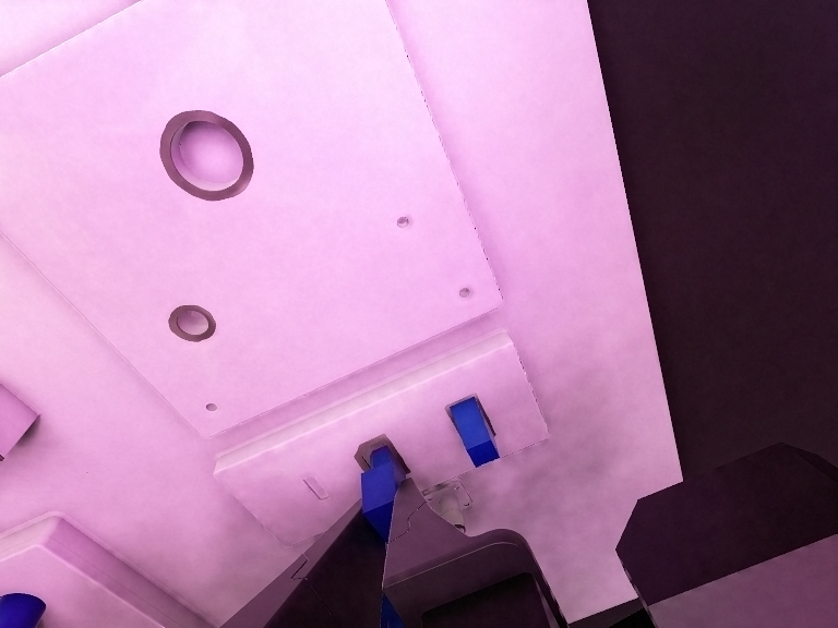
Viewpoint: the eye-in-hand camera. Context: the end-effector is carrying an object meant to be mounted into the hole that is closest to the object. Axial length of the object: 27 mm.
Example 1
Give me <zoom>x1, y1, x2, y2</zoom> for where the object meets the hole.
<zoom>320, 410, 450, 540</zoom>
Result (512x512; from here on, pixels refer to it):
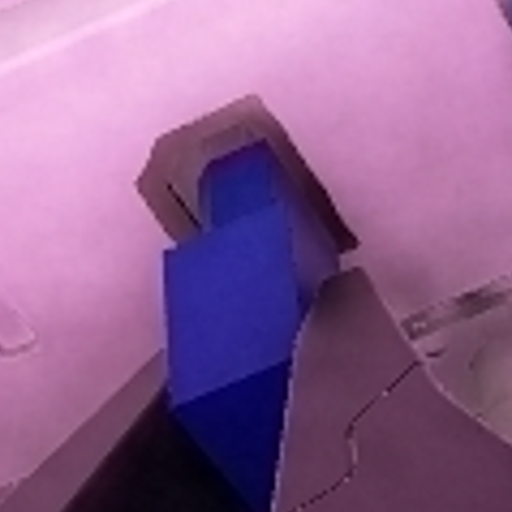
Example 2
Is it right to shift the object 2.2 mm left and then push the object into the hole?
Yes. It's already straight, so go ahead.
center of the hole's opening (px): (240, 202)
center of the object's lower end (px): (263, 208)
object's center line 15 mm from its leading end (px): (278, 337)
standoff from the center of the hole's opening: 0.7 mm
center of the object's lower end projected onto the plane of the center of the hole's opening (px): (263, 202)
